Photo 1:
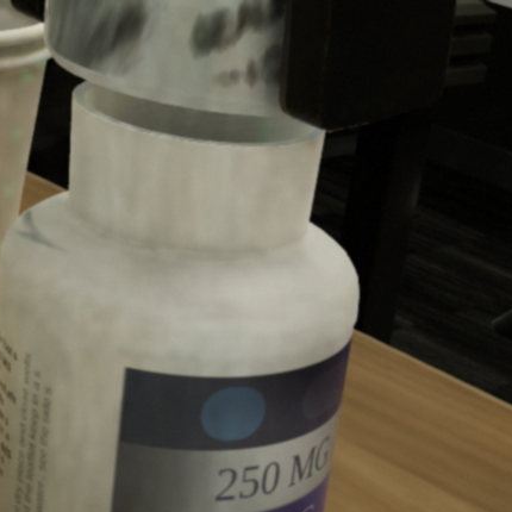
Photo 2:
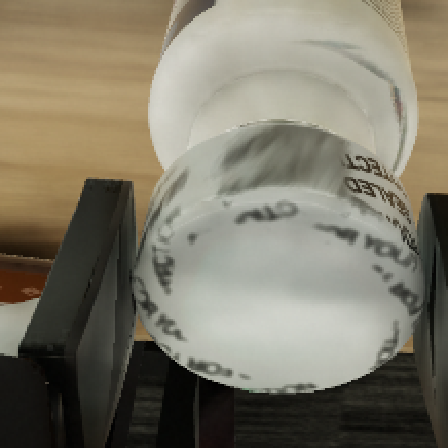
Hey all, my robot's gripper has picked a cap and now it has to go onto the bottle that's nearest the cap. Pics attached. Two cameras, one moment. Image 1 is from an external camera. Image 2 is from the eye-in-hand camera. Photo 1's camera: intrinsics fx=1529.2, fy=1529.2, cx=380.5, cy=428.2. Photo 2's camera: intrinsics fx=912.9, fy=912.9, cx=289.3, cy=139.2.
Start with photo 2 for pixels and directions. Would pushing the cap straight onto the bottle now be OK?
Yes. It's lined up and straight, so guide it straight on.
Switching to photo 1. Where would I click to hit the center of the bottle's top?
(200, 107)
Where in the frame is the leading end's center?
(205, 73)
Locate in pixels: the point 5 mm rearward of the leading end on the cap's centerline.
(209, 32)
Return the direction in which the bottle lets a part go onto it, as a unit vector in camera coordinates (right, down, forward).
[-0.16, 0.89, 0.43]
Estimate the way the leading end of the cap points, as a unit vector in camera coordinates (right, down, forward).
[-0.17, 0.89, 0.42]
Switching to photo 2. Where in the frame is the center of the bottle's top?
(280, 204)
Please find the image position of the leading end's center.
(280, 223)
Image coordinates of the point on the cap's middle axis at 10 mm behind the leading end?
(278, 271)
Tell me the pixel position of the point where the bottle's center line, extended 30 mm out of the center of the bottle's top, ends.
(273, 357)
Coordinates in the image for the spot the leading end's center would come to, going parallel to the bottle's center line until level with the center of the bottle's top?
(280, 205)
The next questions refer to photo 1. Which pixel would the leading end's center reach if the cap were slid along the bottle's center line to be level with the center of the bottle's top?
(201, 106)
